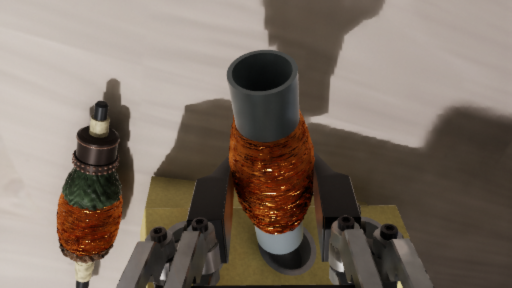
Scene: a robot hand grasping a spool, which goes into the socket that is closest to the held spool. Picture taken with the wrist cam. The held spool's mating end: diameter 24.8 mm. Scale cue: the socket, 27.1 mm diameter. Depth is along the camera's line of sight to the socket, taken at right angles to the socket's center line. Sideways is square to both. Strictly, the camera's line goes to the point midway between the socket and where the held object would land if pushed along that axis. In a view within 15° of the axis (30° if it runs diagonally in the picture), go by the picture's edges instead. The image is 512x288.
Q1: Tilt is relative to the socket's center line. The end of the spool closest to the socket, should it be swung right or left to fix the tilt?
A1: It should be swung left.
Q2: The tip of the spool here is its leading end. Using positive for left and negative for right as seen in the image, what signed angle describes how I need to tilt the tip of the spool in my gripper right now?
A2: 19°
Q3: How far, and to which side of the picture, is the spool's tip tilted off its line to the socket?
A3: 19° to the right
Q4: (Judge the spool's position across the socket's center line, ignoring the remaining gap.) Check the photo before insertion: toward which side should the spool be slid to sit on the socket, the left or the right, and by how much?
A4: The right, 7.2 mm
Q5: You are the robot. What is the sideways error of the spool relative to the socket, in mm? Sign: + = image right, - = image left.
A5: -7.2 mm
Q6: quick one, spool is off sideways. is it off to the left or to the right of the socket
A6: to the left
